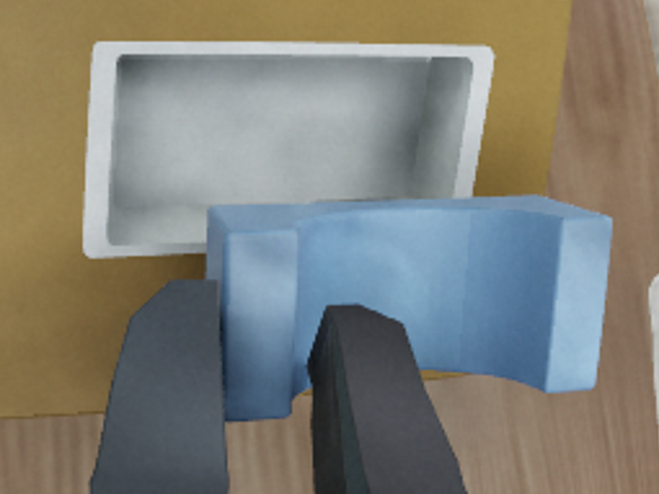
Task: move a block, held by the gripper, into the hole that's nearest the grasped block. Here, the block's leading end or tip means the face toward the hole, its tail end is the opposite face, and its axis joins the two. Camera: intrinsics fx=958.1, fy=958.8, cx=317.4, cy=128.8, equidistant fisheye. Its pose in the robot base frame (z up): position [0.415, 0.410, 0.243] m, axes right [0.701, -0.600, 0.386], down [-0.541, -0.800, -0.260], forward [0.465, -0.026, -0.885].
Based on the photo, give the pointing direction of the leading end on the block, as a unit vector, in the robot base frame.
[0.36, 0.17, -0.92]
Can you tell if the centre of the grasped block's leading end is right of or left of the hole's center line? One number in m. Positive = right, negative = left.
0.0110
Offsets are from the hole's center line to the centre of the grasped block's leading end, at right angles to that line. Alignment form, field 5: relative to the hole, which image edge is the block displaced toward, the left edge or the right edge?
Right edge
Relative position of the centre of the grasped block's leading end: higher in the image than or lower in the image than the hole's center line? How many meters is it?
lower, 0.0220 m
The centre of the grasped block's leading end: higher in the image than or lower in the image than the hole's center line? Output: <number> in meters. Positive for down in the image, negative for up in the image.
0.0220
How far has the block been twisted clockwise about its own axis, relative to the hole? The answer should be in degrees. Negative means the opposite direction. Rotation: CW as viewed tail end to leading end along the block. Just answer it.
-1
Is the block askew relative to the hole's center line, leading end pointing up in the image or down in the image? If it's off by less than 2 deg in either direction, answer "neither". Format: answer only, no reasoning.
down
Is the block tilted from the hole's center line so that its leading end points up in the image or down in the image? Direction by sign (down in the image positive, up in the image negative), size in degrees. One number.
12
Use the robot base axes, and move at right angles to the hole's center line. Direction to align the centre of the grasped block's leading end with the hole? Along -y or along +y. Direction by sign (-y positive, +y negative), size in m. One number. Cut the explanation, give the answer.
-0.0225
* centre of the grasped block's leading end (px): (376, 279)
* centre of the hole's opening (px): (296, 148)
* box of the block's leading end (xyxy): [201, 193, 538, 365]
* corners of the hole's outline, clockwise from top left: (110, 54), (474, 57), (453, 227), (107, 246)
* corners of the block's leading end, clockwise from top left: (201, 204), (538, 193), (531, 342), (204, 365)
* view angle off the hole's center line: 25 deg
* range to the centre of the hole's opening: 17.3 cm
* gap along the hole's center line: 0.0125 m
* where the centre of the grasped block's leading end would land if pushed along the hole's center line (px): (352, 252)
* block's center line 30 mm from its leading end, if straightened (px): (449, 359)
